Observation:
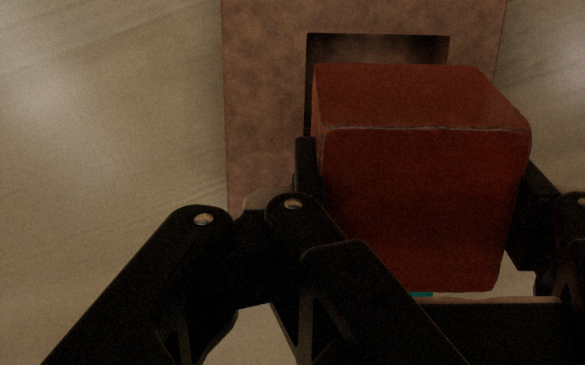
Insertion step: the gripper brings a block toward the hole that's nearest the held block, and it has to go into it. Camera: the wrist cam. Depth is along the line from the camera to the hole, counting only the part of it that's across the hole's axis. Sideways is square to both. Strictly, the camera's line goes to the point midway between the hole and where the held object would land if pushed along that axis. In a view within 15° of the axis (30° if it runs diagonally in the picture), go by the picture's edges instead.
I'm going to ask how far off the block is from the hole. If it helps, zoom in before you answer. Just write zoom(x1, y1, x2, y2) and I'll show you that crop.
zoom(250, 0, 570, 320)
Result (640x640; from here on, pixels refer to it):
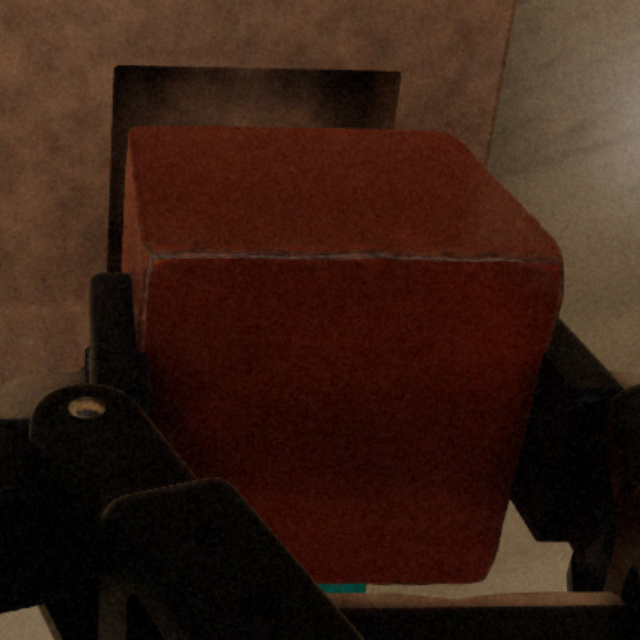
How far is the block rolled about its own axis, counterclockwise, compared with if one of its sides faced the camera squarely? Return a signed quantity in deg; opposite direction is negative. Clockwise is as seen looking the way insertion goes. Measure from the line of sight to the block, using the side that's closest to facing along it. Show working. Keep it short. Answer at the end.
Across its leading end, its midline runs from [120, 270] to [424, 274]
Square to the camera, that would run from [131, 326] to [421, 215]
So it's rolled about 24° clockwise
Answer: -24
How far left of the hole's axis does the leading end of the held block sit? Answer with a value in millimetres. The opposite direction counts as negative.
-0.1
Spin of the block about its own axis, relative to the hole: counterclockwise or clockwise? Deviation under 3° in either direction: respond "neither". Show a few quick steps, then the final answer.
Across its leading end, its midline runs from [120, 270] to [424, 274]
Matched to the hole, that would run from [120, 270] to [424, 274]
So it's rolled about 0°
Answer: neither
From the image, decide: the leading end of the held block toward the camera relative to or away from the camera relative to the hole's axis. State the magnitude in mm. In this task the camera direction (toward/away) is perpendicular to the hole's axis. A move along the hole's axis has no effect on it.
2.7 mm away
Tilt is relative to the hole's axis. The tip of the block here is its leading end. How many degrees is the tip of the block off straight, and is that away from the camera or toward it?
4°, toward the camera
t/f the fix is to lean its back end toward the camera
true
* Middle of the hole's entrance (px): [245, 205]
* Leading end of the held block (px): [272, 272]
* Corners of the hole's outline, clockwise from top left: [112, 64], [401, 71], [365, 331], [105, 325]
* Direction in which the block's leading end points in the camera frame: [-0.01, -0.49, 0.87]
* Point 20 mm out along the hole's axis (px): [259, 240]
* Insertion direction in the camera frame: [0.01, -0.43, 0.90]
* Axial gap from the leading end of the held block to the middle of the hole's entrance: 29.4 mm
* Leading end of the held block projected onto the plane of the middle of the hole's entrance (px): [251, 217]
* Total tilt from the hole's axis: 4°
